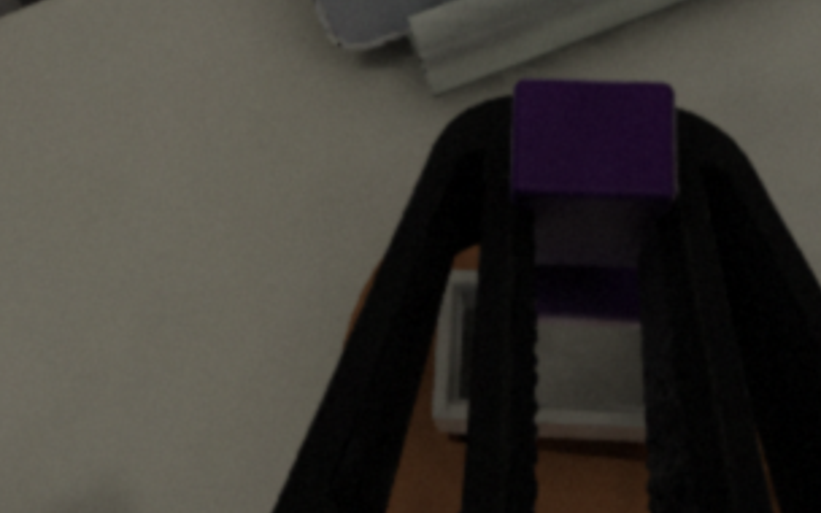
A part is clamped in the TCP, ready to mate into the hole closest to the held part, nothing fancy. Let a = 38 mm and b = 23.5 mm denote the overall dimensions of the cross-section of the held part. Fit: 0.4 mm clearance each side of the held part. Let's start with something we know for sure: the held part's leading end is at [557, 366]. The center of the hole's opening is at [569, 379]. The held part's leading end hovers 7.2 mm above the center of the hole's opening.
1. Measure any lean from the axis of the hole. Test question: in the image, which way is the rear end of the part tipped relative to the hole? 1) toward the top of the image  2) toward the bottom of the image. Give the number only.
2
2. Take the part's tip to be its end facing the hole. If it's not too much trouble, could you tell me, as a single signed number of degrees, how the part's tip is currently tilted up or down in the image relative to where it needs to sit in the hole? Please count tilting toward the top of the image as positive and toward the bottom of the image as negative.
+2.7°
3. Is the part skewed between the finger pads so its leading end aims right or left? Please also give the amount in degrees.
right, 1.9 deg
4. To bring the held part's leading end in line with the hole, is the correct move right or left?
right
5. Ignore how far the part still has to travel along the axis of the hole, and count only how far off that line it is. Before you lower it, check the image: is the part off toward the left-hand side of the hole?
Yes
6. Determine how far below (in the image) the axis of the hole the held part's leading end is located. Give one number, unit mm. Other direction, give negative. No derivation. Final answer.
-0.7
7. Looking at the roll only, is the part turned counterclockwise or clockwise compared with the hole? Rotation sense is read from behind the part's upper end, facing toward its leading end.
counterclockwise
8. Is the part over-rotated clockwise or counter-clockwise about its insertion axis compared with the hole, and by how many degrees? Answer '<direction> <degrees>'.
counter-clockwise 3.6
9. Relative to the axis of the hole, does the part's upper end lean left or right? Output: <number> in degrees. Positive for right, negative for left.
2.1
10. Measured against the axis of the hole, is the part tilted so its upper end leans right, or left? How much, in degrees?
right, 2.1 deg
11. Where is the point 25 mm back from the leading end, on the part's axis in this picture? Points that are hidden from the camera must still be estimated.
[562, 334]
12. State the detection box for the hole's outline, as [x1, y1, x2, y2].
[447, 299, 688, 465]
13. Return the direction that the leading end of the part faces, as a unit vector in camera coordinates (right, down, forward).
[0.04, 0.38, 0.92]
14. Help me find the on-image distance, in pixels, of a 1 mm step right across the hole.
5.9
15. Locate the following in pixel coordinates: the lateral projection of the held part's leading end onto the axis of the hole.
[569, 369]
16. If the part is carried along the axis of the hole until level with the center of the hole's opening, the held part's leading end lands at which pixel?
[557, 376]
